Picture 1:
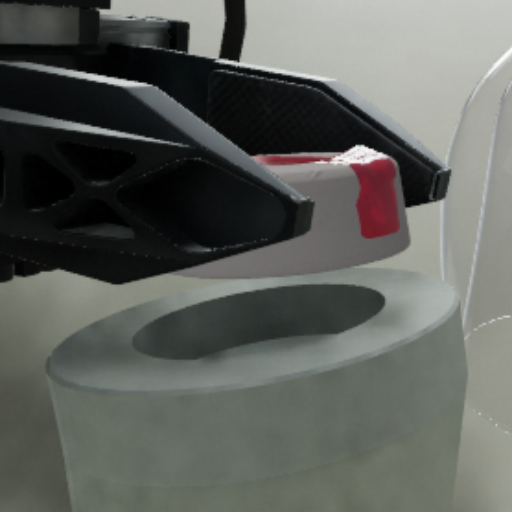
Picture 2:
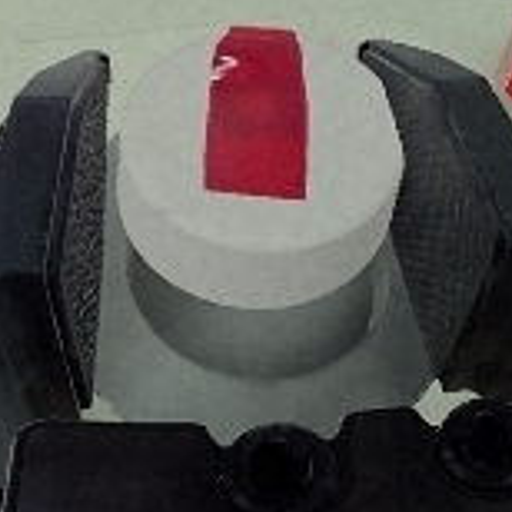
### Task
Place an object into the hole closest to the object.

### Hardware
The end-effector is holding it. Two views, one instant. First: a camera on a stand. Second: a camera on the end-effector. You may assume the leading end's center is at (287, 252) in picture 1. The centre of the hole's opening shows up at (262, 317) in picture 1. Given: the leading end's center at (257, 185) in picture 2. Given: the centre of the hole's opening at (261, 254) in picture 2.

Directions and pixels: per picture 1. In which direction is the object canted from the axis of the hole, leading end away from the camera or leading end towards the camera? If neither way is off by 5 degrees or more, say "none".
none
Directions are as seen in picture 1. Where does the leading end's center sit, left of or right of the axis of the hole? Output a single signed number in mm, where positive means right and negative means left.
5.6
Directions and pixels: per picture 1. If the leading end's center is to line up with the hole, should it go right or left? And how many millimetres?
5.6 mm left
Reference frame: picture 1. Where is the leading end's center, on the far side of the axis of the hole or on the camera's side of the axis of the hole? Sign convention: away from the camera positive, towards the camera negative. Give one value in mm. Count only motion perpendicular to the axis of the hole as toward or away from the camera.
-2.5
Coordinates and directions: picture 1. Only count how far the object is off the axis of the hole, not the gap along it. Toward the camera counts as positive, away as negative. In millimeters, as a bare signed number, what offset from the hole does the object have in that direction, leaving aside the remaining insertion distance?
2.5
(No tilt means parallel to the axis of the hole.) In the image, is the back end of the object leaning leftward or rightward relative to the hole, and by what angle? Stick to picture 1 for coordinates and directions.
Rightward, 3°
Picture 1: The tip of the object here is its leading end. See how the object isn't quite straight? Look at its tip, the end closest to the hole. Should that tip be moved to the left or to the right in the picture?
Right
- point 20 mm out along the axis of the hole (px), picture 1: (243, 200)
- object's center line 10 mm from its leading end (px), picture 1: (281, 191)
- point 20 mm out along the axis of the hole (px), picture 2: (281, 184)
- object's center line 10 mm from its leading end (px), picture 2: (262, 143)
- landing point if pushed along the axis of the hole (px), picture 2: (248, 222)
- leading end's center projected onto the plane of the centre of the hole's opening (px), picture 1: (297, 315)
